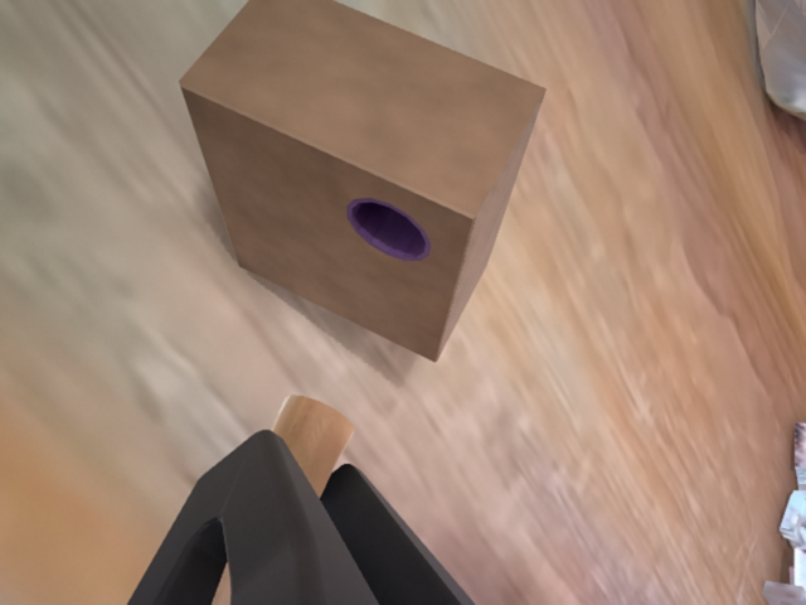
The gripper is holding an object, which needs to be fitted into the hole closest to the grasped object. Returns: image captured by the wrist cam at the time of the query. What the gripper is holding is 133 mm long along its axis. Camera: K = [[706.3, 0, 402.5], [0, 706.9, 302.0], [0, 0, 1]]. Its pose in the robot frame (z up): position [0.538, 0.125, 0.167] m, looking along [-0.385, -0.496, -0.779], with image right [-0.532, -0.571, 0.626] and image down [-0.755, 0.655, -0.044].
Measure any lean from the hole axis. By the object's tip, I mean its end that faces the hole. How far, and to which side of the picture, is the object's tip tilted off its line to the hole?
3° to the left

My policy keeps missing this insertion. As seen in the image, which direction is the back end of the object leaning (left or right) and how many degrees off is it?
Right, 3 degrees

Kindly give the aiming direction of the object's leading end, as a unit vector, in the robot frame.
[0.21, -0.97, -0.10]

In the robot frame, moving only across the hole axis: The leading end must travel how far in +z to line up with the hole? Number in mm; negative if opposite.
-3

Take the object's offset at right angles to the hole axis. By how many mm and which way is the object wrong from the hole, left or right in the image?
6 mm right

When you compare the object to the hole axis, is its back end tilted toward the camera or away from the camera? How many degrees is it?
5° toward

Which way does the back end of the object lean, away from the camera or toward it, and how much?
Toward the camera, 5 degrees.

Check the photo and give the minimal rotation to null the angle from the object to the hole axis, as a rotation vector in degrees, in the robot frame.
[-6, -1, -1]
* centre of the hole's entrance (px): (388, 230)
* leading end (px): (319, 415)
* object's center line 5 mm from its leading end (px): (305, 443)
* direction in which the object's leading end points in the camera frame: [0.38, -0.79, 0.48]
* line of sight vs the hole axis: 62°

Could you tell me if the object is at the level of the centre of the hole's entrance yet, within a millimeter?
no
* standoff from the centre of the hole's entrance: 34 mm
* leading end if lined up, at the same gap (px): (286, 396)
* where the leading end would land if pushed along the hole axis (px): (417, 247)
